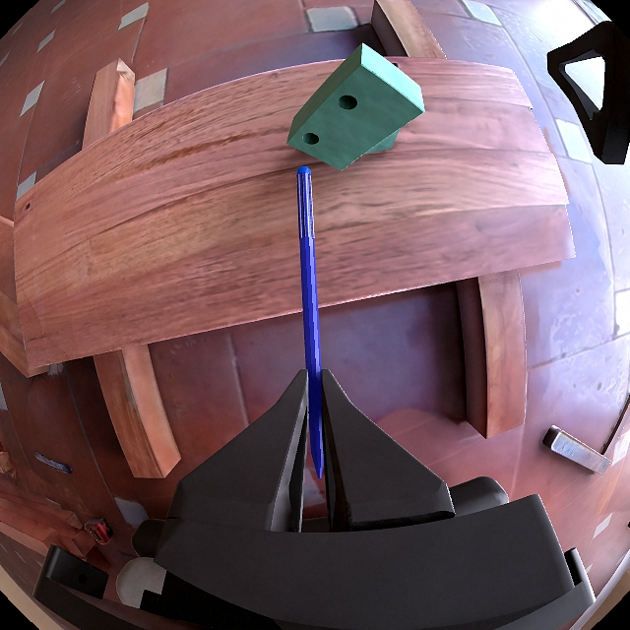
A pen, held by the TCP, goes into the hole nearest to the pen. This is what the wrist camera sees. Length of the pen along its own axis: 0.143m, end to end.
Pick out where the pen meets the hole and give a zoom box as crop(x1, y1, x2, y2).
crop(210, 90, 390, 270)
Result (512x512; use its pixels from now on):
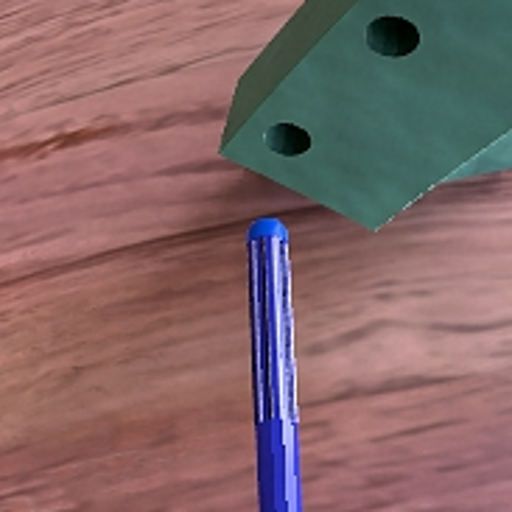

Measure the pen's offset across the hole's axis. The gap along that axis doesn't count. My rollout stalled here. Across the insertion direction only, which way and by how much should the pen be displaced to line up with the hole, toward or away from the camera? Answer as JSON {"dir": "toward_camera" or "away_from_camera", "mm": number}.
{"dir": "away_from_camera", "mm": 7.5}

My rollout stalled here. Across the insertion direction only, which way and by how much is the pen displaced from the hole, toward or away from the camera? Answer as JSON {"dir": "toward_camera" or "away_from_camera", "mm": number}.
{"dir": "toward_camera", "mm": 7.5}

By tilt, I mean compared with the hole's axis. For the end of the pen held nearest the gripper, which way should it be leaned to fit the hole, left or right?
left

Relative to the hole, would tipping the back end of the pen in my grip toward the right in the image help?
No

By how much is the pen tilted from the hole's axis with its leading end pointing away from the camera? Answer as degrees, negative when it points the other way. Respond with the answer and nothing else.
-5

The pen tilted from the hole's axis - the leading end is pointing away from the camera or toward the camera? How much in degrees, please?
Toward, 5°

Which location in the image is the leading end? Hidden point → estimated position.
[266, 225]

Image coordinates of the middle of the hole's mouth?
[287, 139]

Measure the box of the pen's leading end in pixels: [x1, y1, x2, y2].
[246, 215, 286, 236]

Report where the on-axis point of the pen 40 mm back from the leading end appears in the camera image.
[276, 444]

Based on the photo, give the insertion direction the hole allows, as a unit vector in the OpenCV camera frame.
[0.13, -0.97, 0.19]

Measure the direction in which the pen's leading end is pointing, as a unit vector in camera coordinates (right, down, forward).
[-0.05, -1.00, 0.08]

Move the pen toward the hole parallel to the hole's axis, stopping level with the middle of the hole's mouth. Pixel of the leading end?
[289, 113]

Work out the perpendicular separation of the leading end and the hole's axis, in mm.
7.5 mm
